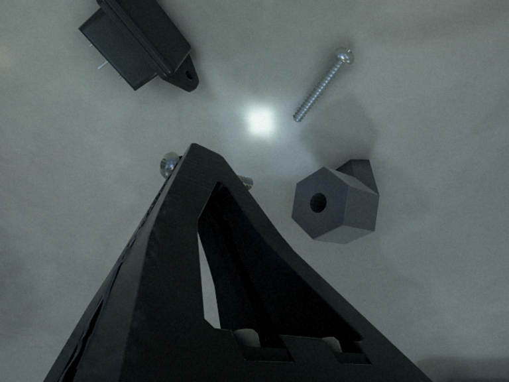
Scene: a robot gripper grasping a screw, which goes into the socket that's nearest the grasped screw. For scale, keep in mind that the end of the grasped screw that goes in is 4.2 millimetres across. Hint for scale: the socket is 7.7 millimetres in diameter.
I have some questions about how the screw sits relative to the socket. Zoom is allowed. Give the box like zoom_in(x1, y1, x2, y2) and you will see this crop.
zoom_in(210, 110, 350, 250)
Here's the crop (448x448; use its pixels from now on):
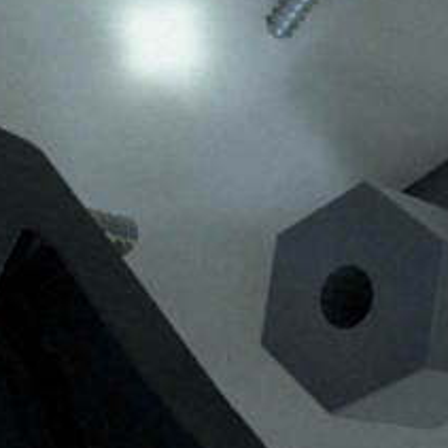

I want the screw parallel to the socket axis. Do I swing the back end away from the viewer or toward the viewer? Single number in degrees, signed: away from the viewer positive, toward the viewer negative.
0.2

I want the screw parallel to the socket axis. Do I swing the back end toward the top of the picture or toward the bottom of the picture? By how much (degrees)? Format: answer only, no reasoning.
0.8 deg up

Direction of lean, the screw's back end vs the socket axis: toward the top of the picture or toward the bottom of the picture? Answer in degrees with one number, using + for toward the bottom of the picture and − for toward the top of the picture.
0.8

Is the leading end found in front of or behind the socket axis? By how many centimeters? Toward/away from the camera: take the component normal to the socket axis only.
0.79 cm behind

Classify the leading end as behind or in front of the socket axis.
behind
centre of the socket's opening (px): (346, 296)
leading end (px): (130, 237)
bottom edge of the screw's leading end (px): (126, 257)
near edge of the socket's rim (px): (372, 303)
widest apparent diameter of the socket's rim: 65 px
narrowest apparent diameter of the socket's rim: 52 px
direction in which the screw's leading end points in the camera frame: [0.71, 0.15, 0.68]
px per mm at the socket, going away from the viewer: 6.9
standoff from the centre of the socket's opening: 2.80 cm
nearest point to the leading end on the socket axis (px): (180, 255)
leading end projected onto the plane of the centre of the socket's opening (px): (296, 279)
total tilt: 0.8 deg
